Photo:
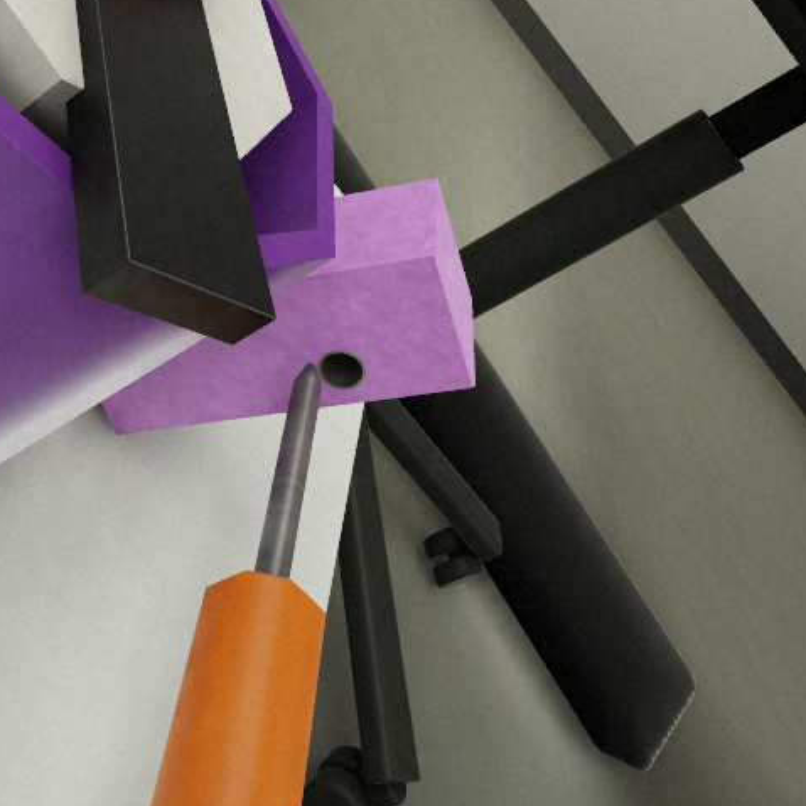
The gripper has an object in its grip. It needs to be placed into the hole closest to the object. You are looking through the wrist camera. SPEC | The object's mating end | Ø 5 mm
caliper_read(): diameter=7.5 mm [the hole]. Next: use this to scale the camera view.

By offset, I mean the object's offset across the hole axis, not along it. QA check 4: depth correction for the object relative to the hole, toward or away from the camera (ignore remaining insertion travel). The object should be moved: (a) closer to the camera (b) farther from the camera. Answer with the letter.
b
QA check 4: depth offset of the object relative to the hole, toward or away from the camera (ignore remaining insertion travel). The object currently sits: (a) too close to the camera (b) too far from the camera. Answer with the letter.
a
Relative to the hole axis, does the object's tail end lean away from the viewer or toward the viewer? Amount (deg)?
Away, 4°
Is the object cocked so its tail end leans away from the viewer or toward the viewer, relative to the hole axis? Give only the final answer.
Away
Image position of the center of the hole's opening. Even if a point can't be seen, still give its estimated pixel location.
[341, 370]
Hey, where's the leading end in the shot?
[311, 365]
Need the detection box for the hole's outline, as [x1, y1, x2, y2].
[320, 352, 362, 387]
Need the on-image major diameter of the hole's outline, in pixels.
42 px
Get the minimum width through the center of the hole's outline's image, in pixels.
33 px
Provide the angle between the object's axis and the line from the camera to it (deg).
44°
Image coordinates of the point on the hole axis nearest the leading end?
[340, 379]
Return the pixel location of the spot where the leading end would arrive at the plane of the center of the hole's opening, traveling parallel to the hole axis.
[313, 356]
